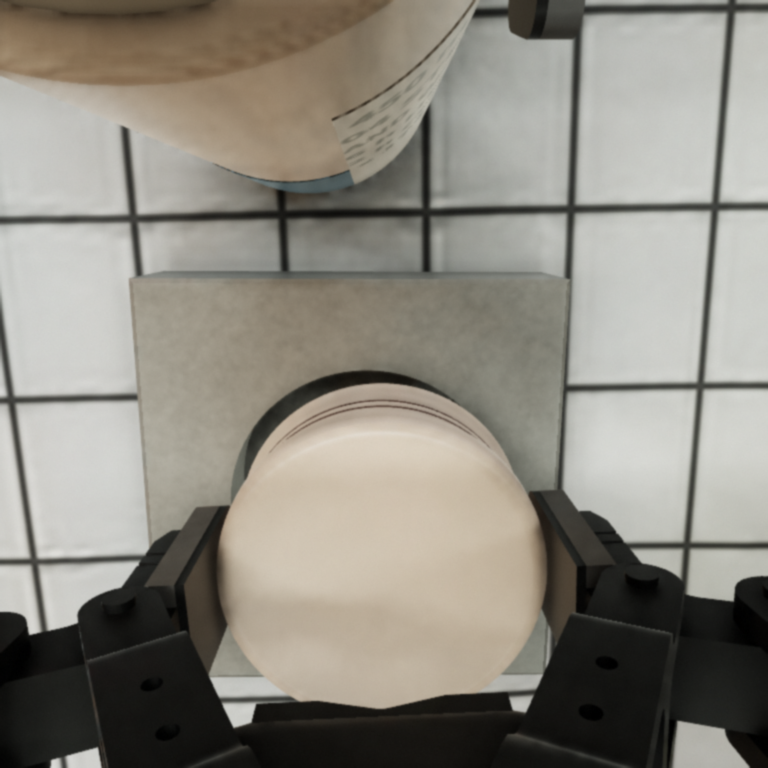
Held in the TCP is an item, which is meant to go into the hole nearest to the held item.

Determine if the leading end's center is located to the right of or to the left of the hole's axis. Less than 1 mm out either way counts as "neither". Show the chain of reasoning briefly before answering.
Leading end at [381, 516], hole at [366, 503]
Gap along the axis ≈ 7.3 mm
Pushed straight in, it lands at [380, 504]
Its miss has a component of 13.7 px right
Scale that way ≈ 4.09 px/mm
Offset = 13.7 / 4.09 = 3.3 mm
Answer: Right
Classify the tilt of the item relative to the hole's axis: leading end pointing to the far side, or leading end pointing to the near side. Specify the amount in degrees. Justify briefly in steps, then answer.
If it were straight, the item would be seen about 24° from end-on
It's seen about 24° from end-on
Its back end leans 24 - 24 = 0°
Answer: 0 degrees
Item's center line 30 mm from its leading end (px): [382, 581]
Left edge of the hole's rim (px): [231, 505]
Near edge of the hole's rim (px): [364, 370]
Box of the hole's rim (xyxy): [230, 370, 501, 624]
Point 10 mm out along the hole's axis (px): [366, 519]
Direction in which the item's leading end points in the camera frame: [-0.01, -0.23, 0.97]
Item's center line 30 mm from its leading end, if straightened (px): [383, 580]
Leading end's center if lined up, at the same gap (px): [366, 515]
